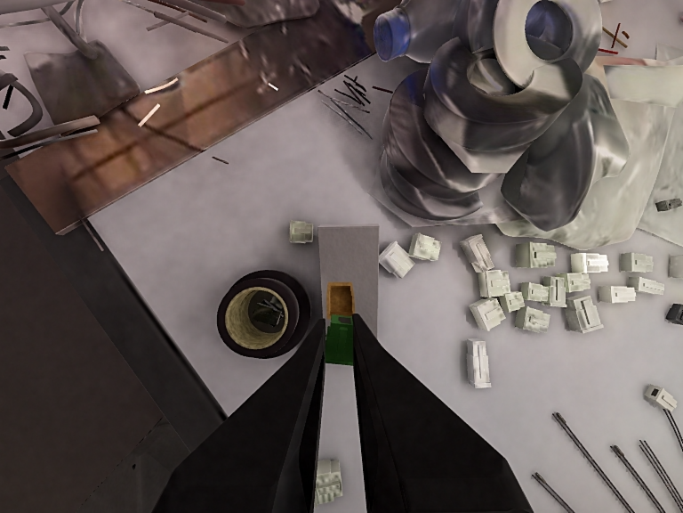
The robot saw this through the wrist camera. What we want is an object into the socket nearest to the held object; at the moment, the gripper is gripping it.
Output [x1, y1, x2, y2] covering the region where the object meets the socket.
[300, 270, 410, 380]
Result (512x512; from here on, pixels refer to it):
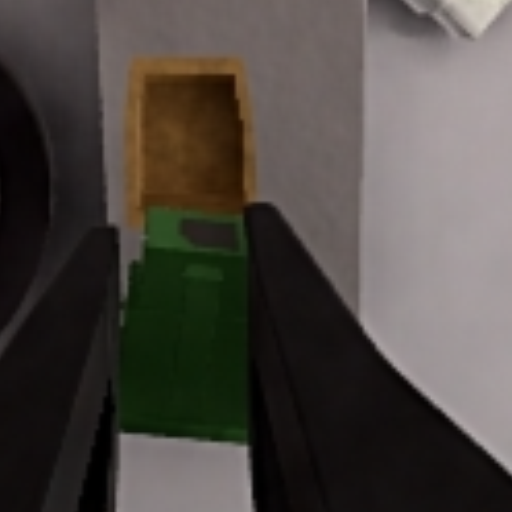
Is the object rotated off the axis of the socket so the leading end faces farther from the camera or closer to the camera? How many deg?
0°
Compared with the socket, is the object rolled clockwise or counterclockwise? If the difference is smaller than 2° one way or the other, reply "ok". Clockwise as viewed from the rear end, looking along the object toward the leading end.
clockwise
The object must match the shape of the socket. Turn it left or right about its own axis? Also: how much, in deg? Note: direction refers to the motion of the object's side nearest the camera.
9° left
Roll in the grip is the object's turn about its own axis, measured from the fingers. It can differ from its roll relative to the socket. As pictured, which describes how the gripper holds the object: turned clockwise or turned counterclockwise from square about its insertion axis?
It's held turned clockwise from square.
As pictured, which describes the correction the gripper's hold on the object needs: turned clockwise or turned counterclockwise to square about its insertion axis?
It needs to be turned counterclockwise.
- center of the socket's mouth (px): [189, 145]
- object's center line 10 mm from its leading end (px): [192, 356]
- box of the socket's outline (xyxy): [135, 72, 246, 215]
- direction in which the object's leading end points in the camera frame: [-0.01, -0.28, 0.96]
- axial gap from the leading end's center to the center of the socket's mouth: 35.9 mm
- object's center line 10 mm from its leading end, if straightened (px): [183, 354]
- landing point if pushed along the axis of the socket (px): [212, 145]
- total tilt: 5°
